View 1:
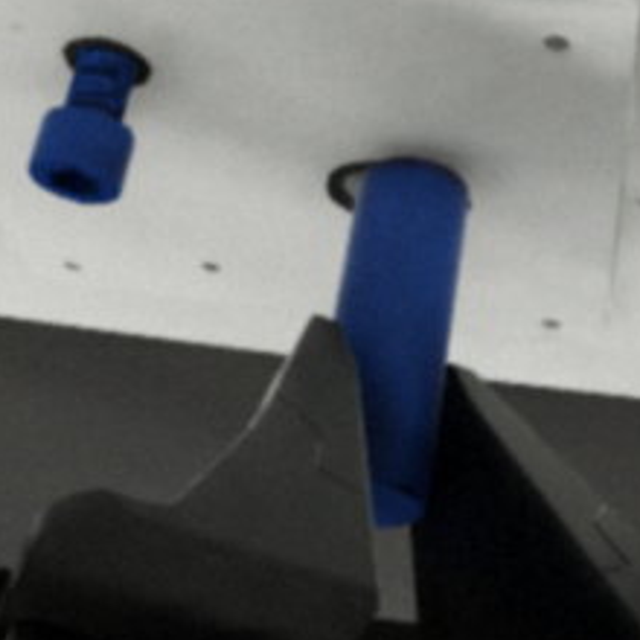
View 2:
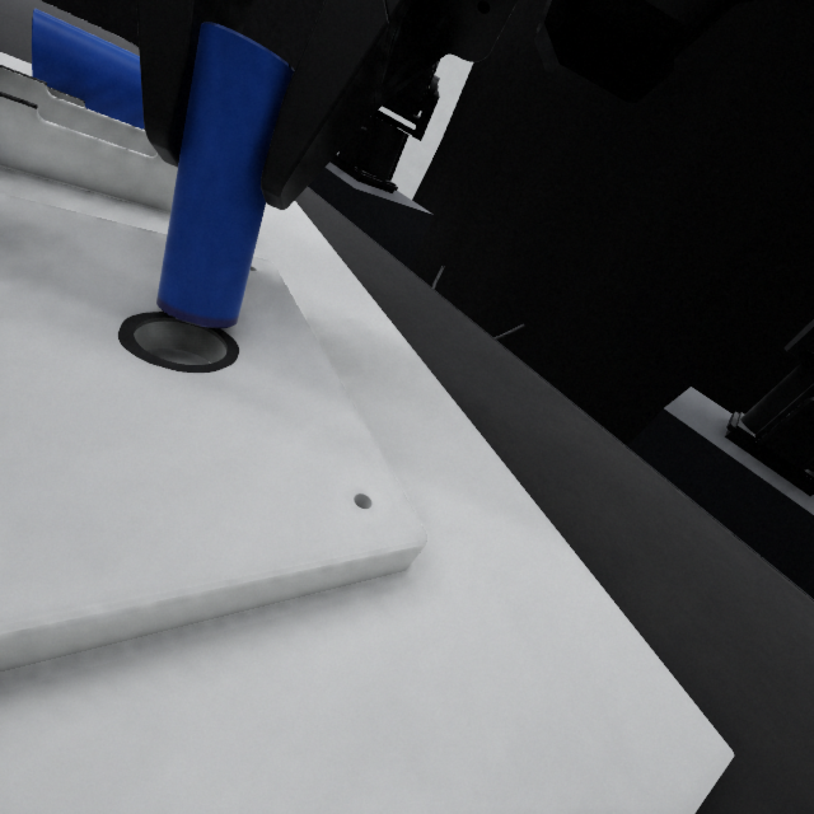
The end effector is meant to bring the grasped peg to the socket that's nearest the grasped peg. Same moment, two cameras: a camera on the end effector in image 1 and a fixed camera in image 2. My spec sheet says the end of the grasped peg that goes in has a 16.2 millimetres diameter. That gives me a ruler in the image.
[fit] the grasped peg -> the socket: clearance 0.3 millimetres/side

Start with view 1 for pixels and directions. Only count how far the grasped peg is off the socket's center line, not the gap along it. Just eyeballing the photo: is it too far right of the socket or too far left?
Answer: It's too far right.
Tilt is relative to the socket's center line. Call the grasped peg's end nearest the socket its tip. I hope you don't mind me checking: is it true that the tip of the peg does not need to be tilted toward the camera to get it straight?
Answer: No
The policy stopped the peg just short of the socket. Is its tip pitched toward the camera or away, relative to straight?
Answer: Its tip is pitched away from the camera.
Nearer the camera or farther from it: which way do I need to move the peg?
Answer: Farther from it.
